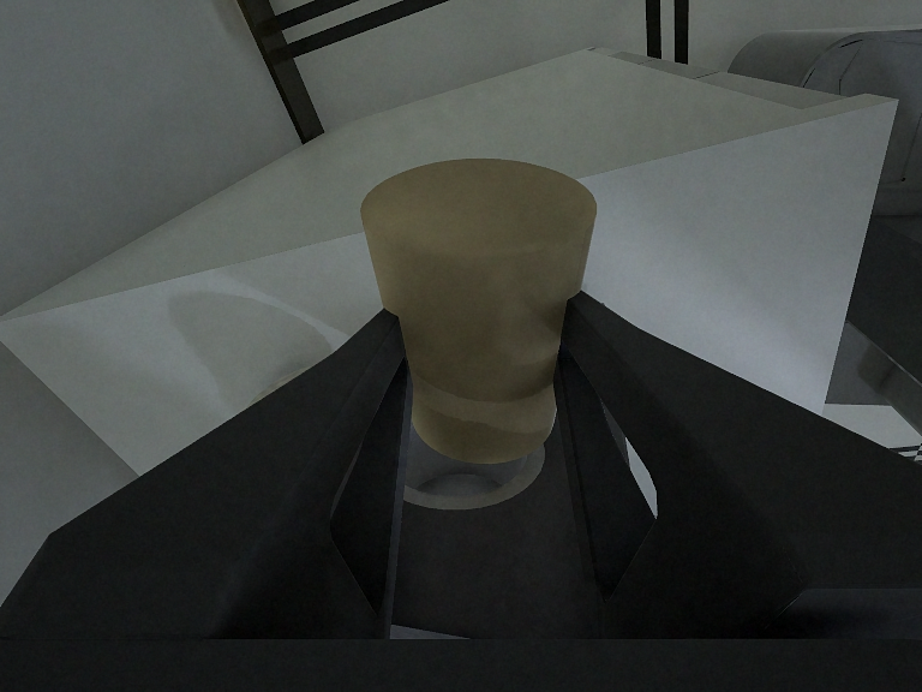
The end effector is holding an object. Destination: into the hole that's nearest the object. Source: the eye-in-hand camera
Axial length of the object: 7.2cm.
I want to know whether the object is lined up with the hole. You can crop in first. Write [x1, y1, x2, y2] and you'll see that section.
[260, 110, 780, 630]
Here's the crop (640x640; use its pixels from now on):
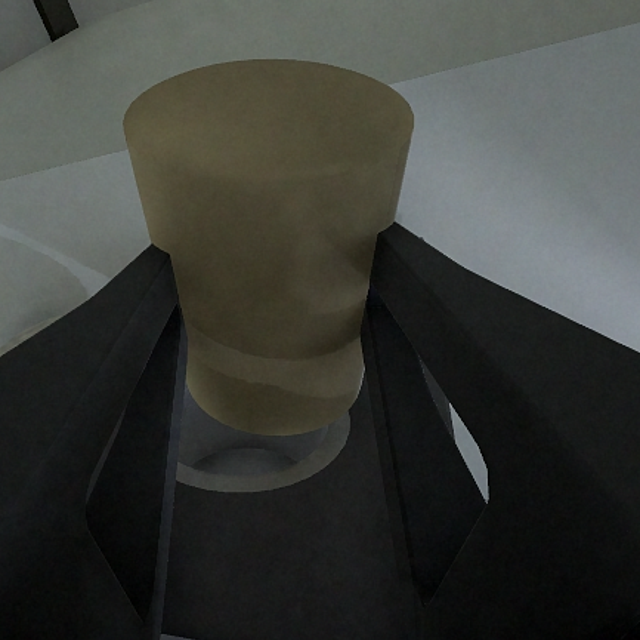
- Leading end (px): (272, 374)
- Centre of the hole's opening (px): (239, 415)
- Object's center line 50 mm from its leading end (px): (270, 219)
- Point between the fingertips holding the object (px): (270, 245)
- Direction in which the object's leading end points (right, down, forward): [0.04, 0.67, 0.75]
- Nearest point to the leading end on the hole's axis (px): (236, 387)
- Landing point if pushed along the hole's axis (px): (273, 402)
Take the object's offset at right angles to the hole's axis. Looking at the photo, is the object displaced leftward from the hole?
No
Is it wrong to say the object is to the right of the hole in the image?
No
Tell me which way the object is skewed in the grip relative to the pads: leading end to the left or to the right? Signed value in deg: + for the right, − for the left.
0
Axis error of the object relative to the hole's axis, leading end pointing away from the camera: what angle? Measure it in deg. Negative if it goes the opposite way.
13
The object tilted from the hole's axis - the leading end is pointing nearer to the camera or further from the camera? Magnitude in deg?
Further, 13°
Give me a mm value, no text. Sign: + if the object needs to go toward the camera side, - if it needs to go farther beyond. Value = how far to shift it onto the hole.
3.7
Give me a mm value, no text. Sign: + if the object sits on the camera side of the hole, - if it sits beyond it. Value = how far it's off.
-3.7
